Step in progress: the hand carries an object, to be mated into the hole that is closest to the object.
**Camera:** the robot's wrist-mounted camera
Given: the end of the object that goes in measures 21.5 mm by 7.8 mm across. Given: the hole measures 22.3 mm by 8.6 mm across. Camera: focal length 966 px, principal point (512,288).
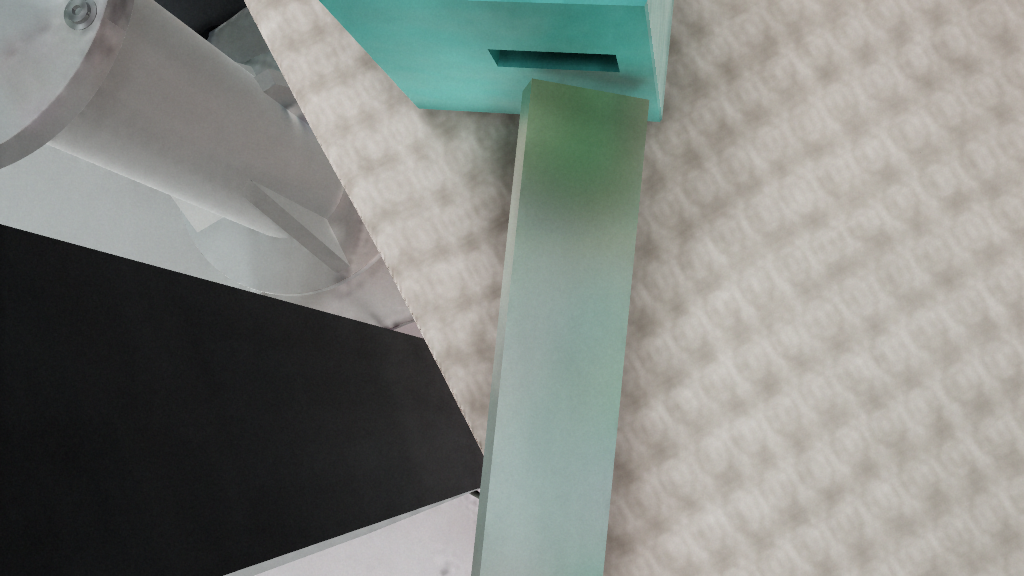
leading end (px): (585,94)
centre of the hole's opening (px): (554,60)
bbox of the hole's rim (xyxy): [487, 49, 619, 72]
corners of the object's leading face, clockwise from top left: (532,78), (649,98), (635,109), (522,91)
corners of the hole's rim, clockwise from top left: (487,49), (615,54), (619,72), (497,66)
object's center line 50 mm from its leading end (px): (557,374)
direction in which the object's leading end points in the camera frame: [0.11, -0.99, 0.10]
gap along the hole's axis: 4 mm
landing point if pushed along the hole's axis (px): (588,71)
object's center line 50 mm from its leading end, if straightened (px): (555,374)
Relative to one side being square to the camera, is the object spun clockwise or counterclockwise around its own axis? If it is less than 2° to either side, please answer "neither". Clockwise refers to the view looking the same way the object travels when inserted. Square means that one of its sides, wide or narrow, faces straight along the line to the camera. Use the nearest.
clockwise
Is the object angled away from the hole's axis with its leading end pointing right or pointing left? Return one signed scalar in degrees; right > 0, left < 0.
0
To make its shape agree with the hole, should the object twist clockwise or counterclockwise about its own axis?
counterclockwise
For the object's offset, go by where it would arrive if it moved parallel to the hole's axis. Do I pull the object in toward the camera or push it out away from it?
Pull it in toward the camera, 4 mm.
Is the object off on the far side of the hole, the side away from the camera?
Yes
